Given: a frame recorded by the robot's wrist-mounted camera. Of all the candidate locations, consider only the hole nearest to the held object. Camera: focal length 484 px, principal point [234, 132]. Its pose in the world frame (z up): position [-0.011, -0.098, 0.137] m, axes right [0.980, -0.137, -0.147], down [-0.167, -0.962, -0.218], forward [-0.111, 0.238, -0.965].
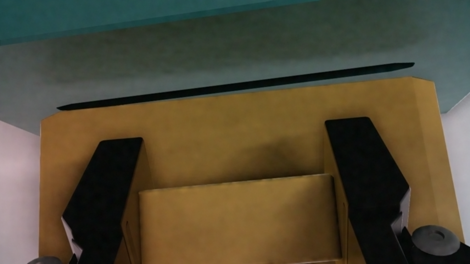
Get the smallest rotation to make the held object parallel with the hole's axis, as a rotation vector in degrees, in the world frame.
[1, 0, 0]

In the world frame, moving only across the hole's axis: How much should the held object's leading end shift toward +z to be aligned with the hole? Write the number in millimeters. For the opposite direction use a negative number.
-8

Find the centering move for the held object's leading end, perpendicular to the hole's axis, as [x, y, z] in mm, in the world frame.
[-1.7, 0.1, -7.6]

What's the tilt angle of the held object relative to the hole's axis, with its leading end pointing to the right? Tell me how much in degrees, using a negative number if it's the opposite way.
0.2

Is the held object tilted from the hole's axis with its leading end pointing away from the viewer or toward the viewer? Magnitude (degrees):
0.9 degrees away

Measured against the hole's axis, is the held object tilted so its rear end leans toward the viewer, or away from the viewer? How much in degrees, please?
0.9 degrees toward

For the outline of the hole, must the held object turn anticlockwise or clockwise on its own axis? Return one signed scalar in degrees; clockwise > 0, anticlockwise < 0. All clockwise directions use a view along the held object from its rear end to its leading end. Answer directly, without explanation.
-3.9

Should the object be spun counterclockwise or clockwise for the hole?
Counterclockwise

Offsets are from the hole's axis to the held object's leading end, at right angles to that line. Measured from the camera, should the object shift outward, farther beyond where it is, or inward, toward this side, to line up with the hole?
Outward

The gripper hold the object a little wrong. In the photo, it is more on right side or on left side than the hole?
Right side

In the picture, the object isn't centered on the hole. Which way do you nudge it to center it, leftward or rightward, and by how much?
Leftward, 1 mm

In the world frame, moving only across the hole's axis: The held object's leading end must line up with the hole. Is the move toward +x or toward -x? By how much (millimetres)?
2 mm -x

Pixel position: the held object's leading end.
[233, 97]

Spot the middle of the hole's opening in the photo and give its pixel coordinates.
[228, 87]

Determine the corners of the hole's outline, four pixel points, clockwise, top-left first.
[52, 106], [417, 60], [411, 68], [63, 112]

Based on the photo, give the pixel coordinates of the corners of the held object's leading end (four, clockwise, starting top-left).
[38, 112], [433, 73], [426, 81], [48, 118]

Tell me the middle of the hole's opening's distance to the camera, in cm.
9.7 cm

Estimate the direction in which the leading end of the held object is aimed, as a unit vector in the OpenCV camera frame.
[-0.08, -0.97, 0.25]

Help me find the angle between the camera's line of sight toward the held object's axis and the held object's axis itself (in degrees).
71.6

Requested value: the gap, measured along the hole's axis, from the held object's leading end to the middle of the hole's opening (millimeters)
4

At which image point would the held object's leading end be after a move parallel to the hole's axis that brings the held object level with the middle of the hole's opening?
[231, 74]

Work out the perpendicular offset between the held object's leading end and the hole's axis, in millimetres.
8
